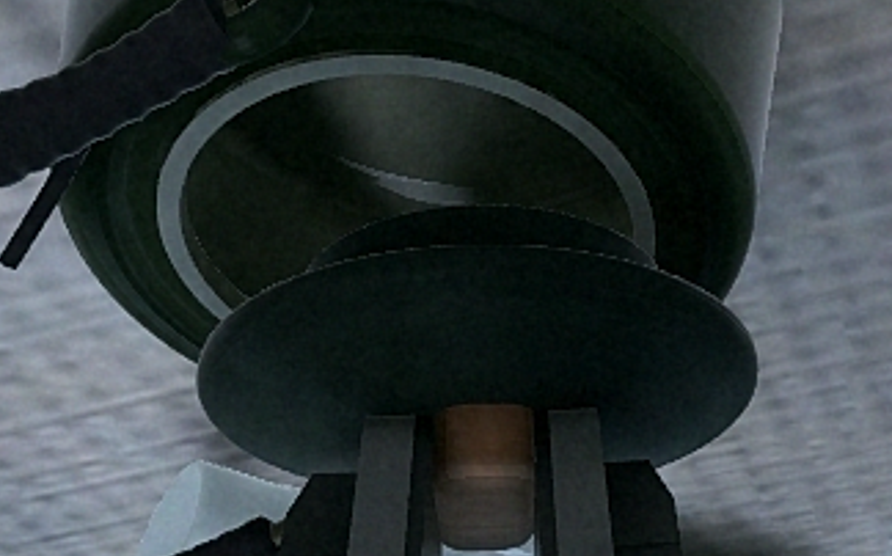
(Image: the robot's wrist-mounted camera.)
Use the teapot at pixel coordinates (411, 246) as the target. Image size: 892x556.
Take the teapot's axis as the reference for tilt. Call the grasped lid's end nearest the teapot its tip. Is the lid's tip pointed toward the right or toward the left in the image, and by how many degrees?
Toward the left, 5°
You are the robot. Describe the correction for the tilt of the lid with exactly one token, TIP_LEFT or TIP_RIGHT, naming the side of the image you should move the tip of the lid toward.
TIP_RIGHT
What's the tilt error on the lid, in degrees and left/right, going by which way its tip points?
5° left
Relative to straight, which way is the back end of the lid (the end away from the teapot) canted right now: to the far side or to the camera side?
Far side
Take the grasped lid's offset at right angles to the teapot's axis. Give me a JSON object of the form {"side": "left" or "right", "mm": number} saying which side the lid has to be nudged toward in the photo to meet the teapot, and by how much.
{"side": "left", "mm": 9.3}
